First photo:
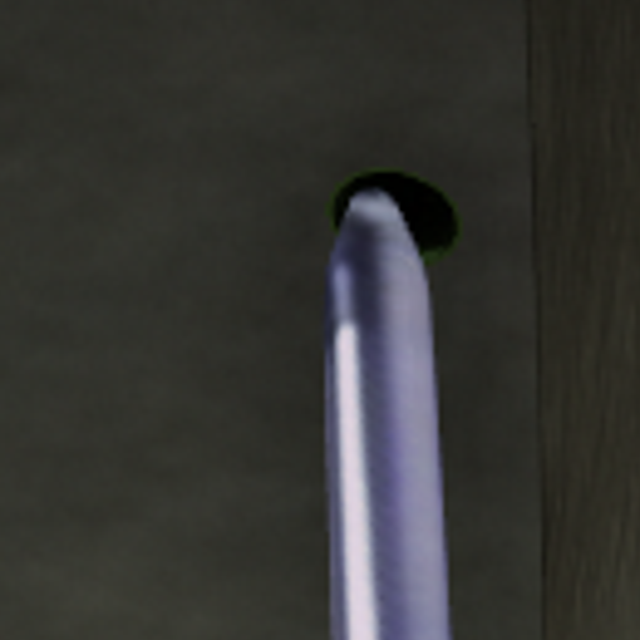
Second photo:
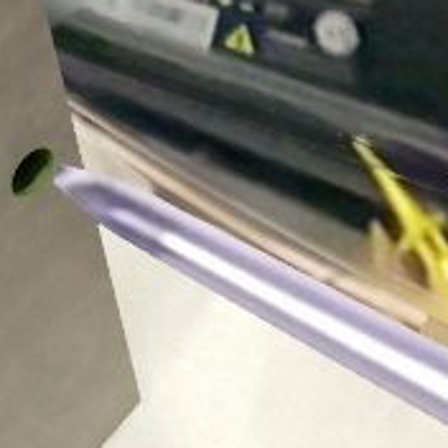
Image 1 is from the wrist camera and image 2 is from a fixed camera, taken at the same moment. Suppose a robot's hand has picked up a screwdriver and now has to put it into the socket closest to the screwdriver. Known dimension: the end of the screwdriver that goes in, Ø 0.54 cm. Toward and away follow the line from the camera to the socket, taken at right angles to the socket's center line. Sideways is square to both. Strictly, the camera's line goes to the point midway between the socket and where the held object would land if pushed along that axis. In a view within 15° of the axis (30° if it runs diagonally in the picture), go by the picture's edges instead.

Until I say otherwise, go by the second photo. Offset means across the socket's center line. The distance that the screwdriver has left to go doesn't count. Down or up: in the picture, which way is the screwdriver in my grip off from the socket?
up
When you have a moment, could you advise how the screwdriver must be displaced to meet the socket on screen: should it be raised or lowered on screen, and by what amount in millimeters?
Lowered, 1.7 mm
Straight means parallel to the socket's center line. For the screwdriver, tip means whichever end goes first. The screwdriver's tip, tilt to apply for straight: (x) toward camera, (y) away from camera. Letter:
y
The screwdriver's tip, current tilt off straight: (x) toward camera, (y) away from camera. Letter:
x
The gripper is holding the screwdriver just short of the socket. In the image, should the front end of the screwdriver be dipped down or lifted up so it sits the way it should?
up
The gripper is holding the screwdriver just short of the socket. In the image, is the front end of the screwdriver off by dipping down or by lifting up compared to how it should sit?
down
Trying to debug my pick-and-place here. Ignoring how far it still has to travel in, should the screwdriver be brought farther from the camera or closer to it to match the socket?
Farther
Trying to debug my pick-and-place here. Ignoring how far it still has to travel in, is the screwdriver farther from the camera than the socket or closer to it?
Closer
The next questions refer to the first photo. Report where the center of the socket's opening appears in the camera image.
(394, 219)
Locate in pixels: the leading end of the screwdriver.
(372, 203)
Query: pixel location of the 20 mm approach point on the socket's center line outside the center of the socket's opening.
(315, 421)
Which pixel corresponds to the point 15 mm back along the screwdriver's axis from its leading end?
(381, 384)
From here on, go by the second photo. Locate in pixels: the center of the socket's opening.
(32, 172)
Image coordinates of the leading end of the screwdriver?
(59, 173)
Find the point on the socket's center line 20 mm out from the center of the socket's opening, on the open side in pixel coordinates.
(174, 287)
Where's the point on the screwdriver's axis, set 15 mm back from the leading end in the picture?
(193, 247)
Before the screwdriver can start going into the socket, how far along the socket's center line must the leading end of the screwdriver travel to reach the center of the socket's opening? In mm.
5.3 mm
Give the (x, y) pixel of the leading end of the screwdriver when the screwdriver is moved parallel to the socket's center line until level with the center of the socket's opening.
(25, 147)
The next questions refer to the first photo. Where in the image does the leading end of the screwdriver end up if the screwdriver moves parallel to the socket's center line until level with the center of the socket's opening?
(392, 154)
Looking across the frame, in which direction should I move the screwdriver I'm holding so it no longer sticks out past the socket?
To the right.
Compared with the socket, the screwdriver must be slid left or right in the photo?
Right
